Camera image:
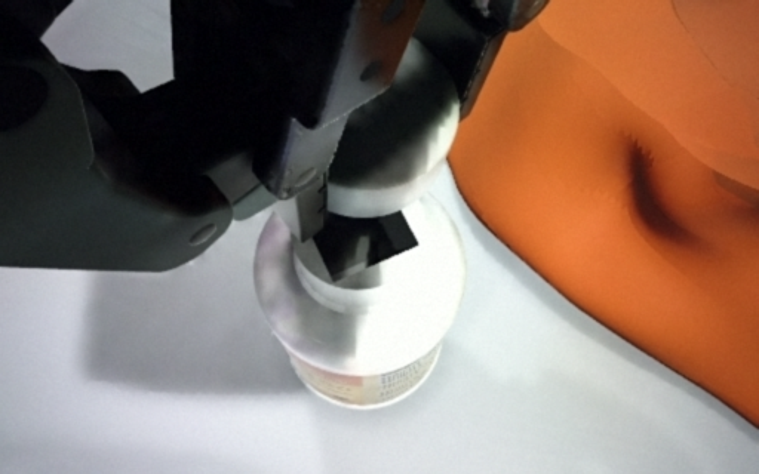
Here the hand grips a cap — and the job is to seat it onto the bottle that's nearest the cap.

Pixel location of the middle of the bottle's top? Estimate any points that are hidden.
[358, 225]

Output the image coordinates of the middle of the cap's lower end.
[361, 136]

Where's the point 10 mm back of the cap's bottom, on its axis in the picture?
[364, 115]

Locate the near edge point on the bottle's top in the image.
[360, 290]

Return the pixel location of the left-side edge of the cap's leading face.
[274, 137]

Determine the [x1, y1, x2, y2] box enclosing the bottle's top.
[290, 165, 425, 289]

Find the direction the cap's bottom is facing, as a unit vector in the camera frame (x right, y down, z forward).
[-0.09, 0.32, 0.94]

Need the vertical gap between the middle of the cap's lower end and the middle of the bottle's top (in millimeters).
7.0 mm

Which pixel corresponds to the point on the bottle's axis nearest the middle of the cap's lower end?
[357, 211]

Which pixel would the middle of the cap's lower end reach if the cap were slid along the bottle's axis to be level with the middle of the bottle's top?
[362, 153]

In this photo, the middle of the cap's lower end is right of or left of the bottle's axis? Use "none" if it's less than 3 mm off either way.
none

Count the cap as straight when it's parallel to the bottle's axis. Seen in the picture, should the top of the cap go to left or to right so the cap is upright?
left

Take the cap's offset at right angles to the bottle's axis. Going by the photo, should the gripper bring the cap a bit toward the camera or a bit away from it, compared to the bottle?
A bit toward the camera, 18.8 mm.

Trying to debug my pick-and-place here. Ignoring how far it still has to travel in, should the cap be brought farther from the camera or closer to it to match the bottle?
Closer

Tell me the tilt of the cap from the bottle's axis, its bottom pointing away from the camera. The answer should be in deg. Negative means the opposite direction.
5

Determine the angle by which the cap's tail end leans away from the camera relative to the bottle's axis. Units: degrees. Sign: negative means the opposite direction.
-5
